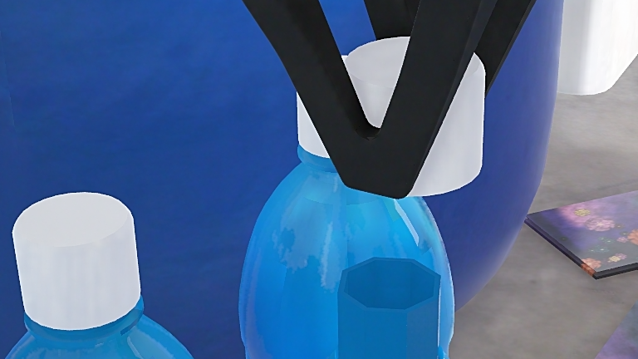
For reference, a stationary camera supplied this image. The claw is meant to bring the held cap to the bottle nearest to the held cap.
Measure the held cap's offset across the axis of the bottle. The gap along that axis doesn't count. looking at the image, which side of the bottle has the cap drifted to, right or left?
right
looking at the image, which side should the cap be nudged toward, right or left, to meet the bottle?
left
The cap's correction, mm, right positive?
-4.6 mm
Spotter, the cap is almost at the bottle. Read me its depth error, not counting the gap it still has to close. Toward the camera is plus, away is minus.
+3.8 mm
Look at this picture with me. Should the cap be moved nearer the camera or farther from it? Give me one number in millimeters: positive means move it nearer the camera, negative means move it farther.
-3.8 mm
